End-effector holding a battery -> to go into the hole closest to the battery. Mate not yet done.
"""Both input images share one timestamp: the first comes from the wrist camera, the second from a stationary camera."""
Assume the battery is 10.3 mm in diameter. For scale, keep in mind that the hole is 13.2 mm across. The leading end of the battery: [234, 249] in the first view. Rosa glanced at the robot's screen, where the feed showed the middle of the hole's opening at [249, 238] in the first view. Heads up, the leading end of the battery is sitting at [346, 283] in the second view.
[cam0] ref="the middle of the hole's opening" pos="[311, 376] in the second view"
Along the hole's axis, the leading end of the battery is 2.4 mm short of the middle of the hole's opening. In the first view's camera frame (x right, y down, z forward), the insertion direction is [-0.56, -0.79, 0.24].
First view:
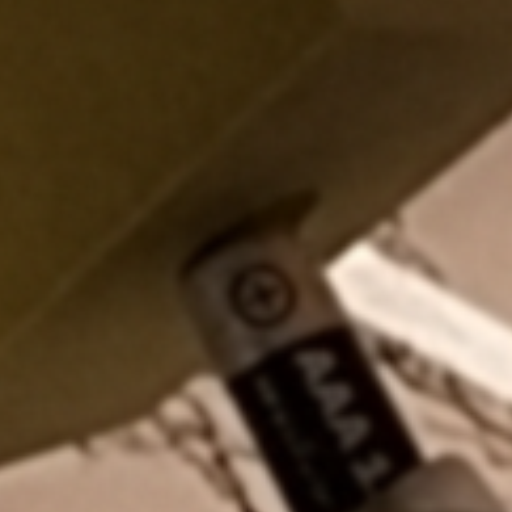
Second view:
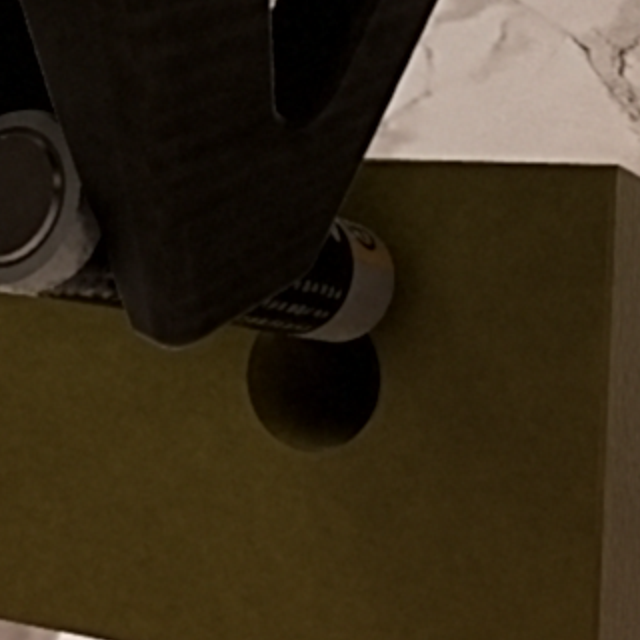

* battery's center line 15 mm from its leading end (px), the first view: [329, 432]
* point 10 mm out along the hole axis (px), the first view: [317, 343]
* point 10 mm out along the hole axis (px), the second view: [258, 384]
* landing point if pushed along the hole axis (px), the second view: [357, 283]
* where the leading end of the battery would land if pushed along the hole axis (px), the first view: [217, 221]
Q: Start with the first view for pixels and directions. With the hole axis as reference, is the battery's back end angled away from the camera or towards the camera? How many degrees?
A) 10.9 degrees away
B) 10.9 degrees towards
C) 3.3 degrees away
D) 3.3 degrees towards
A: D
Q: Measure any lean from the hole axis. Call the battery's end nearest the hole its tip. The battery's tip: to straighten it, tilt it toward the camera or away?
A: Toward, by 3.3°.
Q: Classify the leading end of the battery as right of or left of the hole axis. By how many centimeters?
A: left, 0.1 cm
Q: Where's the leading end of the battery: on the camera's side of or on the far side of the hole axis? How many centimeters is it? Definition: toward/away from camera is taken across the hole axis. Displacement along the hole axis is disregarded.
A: camera's side, 0.9 cm
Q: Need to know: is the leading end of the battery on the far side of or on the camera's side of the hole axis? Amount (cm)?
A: camera's side, 0.9 cm
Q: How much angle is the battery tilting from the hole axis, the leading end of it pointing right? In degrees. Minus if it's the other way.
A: +5.7
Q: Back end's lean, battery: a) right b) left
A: b
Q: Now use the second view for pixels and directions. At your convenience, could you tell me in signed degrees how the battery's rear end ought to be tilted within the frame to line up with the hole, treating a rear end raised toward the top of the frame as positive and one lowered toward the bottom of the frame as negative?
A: -6.2°
